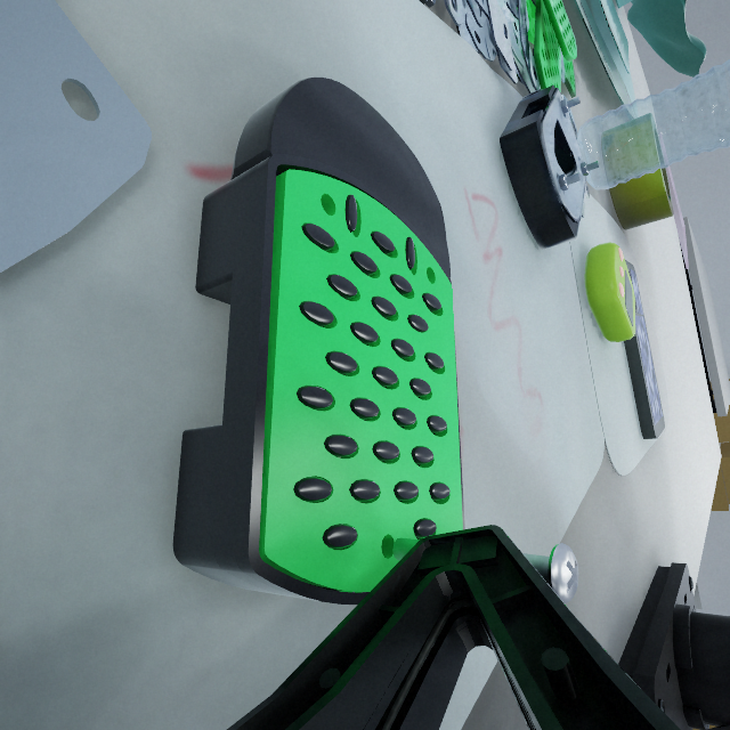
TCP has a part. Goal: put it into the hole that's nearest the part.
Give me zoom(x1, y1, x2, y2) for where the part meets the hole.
zoom(290, 490, 410, 610)
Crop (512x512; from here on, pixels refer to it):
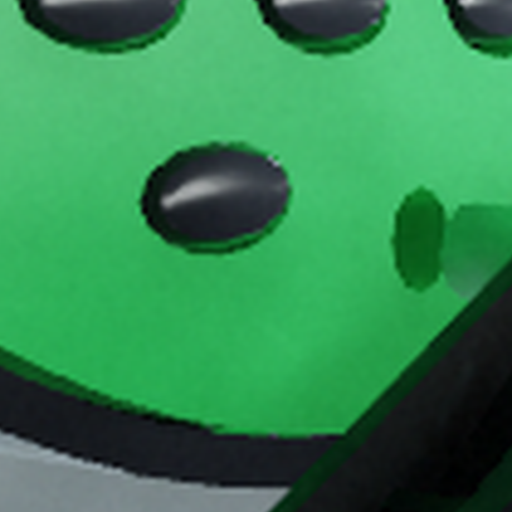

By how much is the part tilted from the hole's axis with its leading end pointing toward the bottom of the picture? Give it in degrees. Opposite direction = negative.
-3

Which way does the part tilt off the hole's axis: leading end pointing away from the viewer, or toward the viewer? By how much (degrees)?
away, 5°

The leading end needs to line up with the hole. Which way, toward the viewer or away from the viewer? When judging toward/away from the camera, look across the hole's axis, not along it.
away

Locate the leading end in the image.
(469,249)

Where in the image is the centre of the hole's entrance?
(421,239)

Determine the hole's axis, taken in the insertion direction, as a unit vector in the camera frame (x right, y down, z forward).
[-0.79, 0.16, 0.59]

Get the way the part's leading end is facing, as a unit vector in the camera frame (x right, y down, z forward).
[-0.73, 0.13, 0.67]

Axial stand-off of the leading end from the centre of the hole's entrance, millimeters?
4 mm

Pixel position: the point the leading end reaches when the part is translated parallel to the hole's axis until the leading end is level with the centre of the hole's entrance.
(392,244)
